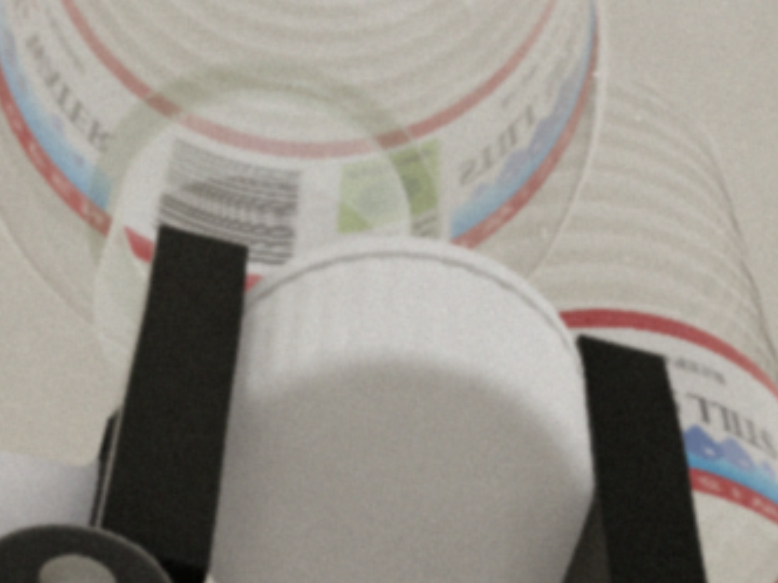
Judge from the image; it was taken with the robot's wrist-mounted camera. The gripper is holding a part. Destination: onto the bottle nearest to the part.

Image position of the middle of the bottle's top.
[263, 230]
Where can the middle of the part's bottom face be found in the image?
[394, 402]
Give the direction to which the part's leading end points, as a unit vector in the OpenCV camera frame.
[0.00, -0.51, 0.86]
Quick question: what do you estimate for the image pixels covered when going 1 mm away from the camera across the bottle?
10.5
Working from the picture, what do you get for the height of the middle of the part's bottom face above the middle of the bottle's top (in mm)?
23.1 mm
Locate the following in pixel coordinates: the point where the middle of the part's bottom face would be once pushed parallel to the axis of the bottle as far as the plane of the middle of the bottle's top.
[397, 251]
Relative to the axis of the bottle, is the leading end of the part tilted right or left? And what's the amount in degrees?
0°
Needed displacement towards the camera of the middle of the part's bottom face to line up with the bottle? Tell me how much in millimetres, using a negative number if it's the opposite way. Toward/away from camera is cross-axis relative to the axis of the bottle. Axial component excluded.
0.9
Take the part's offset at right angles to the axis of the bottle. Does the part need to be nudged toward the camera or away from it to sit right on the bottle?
Toward it
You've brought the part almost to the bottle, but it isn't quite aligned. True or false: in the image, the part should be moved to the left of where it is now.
True
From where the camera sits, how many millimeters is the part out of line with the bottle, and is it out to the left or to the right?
11.4 mm, to the right
